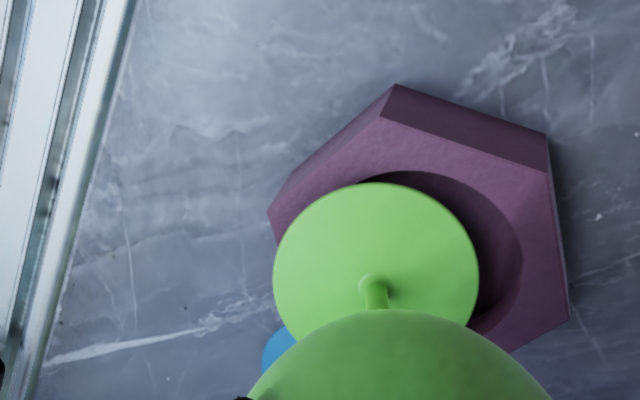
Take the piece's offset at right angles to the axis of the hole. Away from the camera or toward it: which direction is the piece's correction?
Toward the camera.
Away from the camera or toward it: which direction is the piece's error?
Away from the camera.
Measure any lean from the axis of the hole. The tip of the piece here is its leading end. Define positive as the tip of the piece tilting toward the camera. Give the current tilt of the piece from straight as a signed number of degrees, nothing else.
-14
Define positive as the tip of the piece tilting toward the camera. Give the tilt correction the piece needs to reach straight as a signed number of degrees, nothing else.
14
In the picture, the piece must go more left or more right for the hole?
More right
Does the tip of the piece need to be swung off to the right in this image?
Yes.
